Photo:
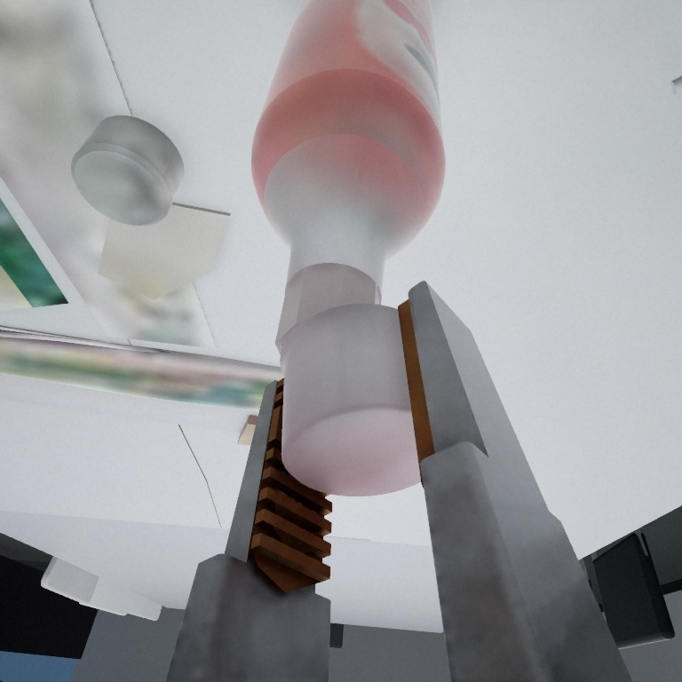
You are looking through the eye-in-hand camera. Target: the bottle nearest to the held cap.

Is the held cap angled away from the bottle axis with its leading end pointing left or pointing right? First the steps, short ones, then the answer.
Leading end at (357, 361)
20 mm back along its center line: (366, 446)
If it were straight, that would be at (350, 453)
The difference has a component of 14.7 px right
At about 5.65 px/mm, that's 14.7 / 5.65 = 2.6 mm
Its back end leans asin(2.6 / 20) = 7° that way, so its leading end points left
So: Left
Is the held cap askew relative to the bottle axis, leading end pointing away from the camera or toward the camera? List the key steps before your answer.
If it were straight, the held cap would be seen about 55° from end-on
It's seen about 48° from end-on
Its back end leans 55 - 48 = 7° toward the camera, so its leading end points away from the camera
So: Away
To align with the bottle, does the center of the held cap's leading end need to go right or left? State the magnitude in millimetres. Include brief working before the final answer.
Leading end at (357, 361), bottle at (326, 353)
Gap along the axis ≈ 8.4 mm
Pushed straight on, it lands at (359, 330)
Its miss has a component of 30.3 px right
Scale that way ≈ 4.43 px/mm
Offset = 30.3 / 4.43 = 6.8 mm
So: Left, 6.8 mm
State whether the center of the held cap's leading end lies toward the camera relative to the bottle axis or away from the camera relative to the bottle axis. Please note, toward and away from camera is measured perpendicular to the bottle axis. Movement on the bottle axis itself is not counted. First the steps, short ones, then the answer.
Leading end at (357, 361), bottle at (326, 353)
Gap along the axis ≈ 8.4 mm
Pushed straight on, it lands at (359, 330)
Its miss has a component of 26.3 px toward the camera
Scale that way ≈ 2.67 px/mm
Offset = 26.3 / 2.67 = 9.9 mm
So: Toward
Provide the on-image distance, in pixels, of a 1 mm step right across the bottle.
4.3
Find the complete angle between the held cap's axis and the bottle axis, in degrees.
11°
